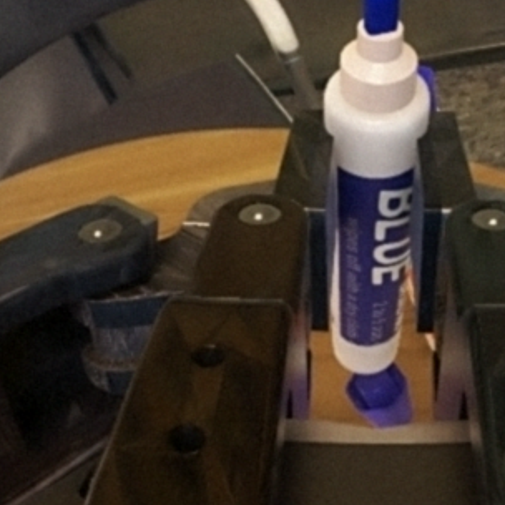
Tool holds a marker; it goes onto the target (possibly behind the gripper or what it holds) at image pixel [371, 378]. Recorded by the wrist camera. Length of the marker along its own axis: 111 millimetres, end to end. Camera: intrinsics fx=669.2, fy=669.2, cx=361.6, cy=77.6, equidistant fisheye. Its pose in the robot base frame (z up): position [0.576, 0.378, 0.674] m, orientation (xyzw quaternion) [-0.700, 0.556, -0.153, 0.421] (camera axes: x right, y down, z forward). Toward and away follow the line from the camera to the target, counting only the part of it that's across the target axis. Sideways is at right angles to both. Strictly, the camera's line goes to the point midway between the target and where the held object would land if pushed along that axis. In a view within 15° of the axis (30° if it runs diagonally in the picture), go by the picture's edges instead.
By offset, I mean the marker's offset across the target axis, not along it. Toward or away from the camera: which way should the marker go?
Away from the camera

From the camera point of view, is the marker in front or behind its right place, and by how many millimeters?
In front, 7.1 mm

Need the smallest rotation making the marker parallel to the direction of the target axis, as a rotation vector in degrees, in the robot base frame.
[-16, -3, 0]

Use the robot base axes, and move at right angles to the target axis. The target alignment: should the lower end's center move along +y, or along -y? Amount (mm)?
7.3 mm +y

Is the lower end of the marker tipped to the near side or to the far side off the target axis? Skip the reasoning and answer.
Far side

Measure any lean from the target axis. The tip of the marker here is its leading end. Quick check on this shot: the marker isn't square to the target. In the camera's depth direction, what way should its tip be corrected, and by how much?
Toward the camera, 9°

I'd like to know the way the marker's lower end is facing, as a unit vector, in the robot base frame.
[-0.05, 0.27, -0.96]

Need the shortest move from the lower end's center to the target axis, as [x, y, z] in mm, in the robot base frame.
[2.8, 7.3, 0.0]

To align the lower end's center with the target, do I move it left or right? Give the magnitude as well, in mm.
3.1 mm left

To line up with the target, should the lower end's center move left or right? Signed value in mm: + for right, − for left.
-3.1

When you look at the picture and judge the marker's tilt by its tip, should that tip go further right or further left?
The tip should go further right.
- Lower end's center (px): (365,346)
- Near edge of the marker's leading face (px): (379,372)
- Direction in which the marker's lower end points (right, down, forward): [-0.02, 0.75, 0.66]
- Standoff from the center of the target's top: 29.9 mm
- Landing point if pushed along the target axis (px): (390,390)
